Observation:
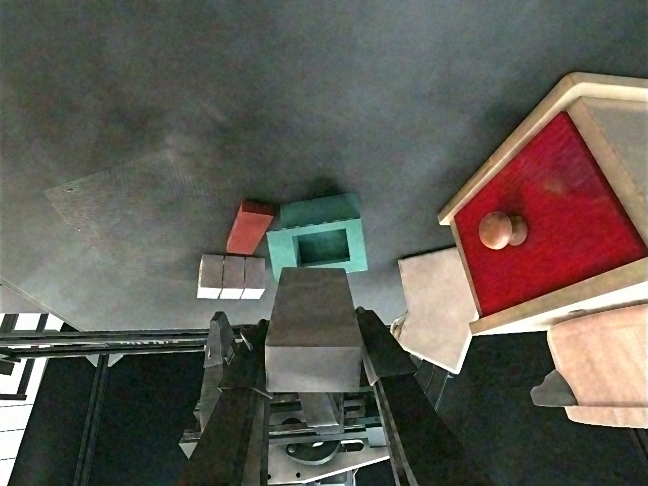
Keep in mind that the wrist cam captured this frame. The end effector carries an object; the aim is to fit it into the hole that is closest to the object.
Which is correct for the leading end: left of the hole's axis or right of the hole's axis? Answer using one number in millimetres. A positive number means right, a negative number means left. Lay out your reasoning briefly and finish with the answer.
Leading end at (313, 284), hole at (320, 248)
Gap along the axis ≈ 29.1 mm
Pushed straight in, it lands at (319, 273)
Its miss has a component of 1.2 px left
Scale that way ≈ 1.51 px/mm
Offset = 1.2 / 1.51 = 0.8 mm
=> -0.8
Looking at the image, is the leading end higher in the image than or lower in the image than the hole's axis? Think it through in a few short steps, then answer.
Leading end at (313, 284), hole at (320, 248)
Gap along the axis ≈ 29.1 mm
Pushed straight in, it lands at (319, 273)
Its miss has a component of 25.1 px down in the image
Scale that way ≈ 1.5 px/mm
Offset = 25.1 / 1.5 = 16.7 mm
=> lower
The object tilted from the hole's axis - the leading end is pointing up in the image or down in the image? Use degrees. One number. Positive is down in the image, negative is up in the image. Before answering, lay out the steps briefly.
Leading end at (313, 284)
50 mm back along its center line: (313, 339)
If it were straight, that would be at (294, 313)
The difference has a component of 27.0 px down in the image
At about 2.34 px/mm, that's 27.0 / 2.34 = 11.5 mm
Its back end leans asin(11.5 / 50) = 13° that way, so its leading end points up in the image
=> -13
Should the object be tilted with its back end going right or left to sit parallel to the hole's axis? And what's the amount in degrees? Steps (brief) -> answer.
Leading end at (313, 284)
50 mm back along its center line: (313, 339)
If it were straight, that would be at (294, 313)
The difference has a component of 17.6 px right
At about 2.4 px/mm, that's 17.6 / 2.4 = 7.3 mm
Its back end leans asin(7.3 / 50) = 8° that way, so its leading end points left
=> left, 8°
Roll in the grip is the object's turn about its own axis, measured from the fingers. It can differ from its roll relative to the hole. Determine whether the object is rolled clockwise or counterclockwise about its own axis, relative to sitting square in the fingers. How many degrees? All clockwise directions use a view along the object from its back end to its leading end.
clockwise, 10°
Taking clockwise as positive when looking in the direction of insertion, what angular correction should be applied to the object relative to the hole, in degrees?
-11°
